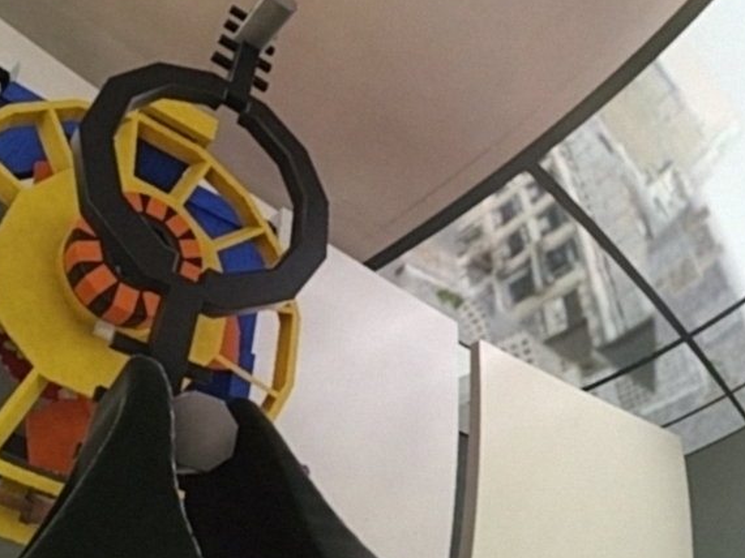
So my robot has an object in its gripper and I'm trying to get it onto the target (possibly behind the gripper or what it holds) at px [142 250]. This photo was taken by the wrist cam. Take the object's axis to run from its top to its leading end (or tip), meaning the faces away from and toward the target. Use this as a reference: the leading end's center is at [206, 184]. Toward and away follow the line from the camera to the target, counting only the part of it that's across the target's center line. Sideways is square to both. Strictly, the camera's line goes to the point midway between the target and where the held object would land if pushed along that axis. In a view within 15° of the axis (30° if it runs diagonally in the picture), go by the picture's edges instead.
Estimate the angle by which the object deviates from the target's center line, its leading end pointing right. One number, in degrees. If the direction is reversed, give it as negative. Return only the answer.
0
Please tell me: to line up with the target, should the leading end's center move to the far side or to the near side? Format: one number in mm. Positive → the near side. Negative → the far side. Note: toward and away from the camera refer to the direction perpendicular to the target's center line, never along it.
-14
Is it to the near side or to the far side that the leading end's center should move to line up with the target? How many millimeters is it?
far side, 14 mm
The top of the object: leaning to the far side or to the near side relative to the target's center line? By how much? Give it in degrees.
0 deg
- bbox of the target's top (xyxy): [77, 190, 203, 315]
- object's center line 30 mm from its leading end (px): [259, 128]
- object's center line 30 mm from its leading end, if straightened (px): [259, 127]
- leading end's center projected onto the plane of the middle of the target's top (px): [124, 270]
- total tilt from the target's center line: 0 deg
